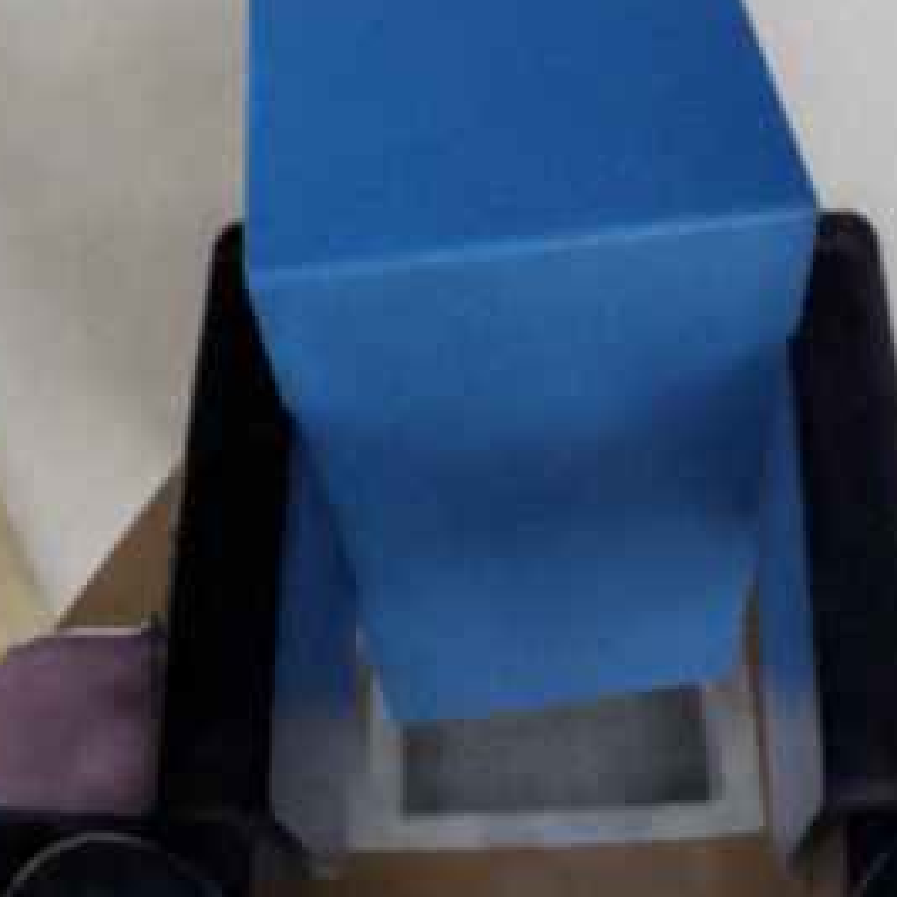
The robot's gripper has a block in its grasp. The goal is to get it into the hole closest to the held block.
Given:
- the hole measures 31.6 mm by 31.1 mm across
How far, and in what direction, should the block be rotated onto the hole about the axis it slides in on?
7 degrees clockwise

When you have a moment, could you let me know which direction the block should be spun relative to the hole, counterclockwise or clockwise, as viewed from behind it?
Clockwise
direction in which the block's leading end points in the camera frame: [0.00, 0.66, 0.75]

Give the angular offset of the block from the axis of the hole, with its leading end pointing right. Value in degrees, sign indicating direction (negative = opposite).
-1
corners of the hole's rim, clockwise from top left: [377, 507], [695, 491], [726, 799], [368, 816]

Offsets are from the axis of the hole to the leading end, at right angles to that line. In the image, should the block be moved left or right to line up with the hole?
Left

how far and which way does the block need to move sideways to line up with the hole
0.9 mm left
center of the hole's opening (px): [540, 648]
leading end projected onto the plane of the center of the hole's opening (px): [542, 586]

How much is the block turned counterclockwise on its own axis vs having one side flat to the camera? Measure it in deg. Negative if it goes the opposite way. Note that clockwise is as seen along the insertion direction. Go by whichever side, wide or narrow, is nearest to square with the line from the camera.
4
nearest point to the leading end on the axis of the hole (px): [536, 617]

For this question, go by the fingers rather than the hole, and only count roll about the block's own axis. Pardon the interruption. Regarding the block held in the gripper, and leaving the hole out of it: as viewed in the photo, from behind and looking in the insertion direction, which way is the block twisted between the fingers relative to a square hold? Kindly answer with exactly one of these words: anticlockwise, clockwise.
anticlockwise

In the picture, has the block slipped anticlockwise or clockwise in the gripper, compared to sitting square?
anticlockwise
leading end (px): [537, 554]

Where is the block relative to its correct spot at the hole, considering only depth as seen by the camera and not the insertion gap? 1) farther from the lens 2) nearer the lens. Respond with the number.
1

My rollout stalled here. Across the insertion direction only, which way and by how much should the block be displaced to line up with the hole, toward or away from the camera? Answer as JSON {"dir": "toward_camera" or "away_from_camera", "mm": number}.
{"dir": "toward_camera", "mm": 6.3}
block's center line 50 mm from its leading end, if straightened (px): [491, 172]
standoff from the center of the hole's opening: 6.7 mm

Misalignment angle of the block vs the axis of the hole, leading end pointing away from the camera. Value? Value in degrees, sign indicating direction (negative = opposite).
0
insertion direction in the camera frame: [0.02, 0.65, 0.76]
